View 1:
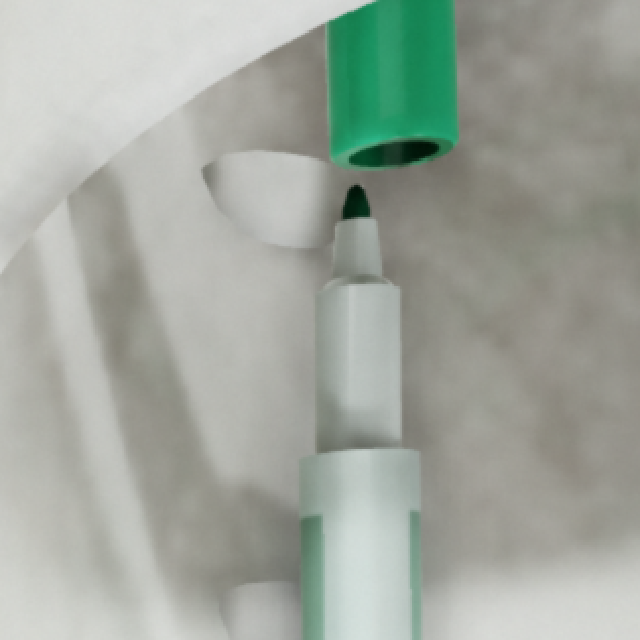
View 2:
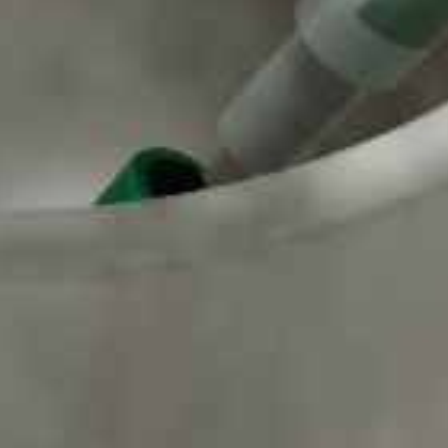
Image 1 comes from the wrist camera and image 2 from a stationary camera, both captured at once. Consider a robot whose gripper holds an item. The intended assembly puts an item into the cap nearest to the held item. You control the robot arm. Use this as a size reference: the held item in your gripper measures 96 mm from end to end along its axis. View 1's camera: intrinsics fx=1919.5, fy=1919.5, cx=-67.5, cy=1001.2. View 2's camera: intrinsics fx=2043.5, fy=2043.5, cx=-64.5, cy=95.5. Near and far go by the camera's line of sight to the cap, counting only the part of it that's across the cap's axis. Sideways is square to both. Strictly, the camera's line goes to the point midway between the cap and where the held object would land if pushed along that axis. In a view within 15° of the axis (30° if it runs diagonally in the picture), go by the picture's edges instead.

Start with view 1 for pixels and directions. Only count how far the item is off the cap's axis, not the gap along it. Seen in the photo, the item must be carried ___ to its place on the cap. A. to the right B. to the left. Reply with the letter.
A
